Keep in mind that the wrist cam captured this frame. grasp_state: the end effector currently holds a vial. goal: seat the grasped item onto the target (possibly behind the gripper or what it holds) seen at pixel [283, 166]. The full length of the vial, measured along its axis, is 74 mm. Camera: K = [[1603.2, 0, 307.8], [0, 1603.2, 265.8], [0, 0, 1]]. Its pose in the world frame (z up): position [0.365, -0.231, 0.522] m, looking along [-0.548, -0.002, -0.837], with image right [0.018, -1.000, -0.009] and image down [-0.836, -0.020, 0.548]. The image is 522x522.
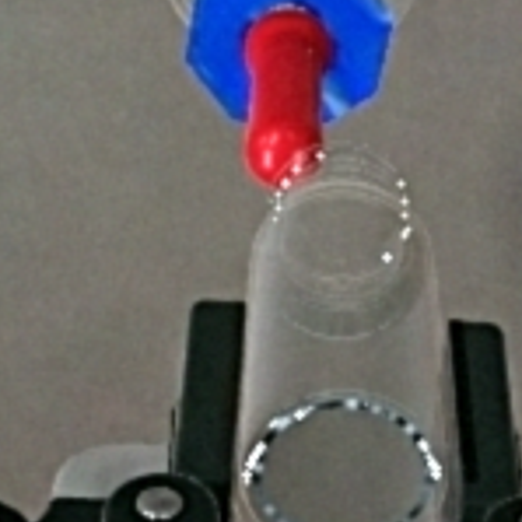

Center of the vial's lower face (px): [341, 207]
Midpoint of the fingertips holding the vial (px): [342, 375]
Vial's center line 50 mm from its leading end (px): [342, 381]
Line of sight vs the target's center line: 30°
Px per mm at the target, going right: 6.3
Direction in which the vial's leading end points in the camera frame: [0.02, -0.48, 0.88]
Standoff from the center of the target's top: 0.0063 m
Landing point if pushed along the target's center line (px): [341, 186]
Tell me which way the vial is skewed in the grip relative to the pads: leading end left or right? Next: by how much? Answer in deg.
0°
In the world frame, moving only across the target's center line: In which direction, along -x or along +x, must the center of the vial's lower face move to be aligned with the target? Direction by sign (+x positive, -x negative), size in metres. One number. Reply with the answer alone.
0.0035
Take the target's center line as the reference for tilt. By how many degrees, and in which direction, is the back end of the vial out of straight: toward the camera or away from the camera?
4°, toward the camera
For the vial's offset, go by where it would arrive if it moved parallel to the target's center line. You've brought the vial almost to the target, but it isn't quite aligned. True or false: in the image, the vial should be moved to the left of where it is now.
True
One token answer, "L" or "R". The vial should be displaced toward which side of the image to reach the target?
L
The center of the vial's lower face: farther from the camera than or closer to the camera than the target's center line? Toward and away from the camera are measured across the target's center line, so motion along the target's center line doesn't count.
Farther
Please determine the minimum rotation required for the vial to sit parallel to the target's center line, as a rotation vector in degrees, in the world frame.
[0, -4, 0]
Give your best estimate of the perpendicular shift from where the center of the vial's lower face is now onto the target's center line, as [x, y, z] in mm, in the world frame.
[3.5, 9.2, 0.0]
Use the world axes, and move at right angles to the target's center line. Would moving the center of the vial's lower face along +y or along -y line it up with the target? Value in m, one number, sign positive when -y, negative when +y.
-0.0092
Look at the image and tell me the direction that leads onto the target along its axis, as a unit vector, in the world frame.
[0.00, 0.00, -1.00]
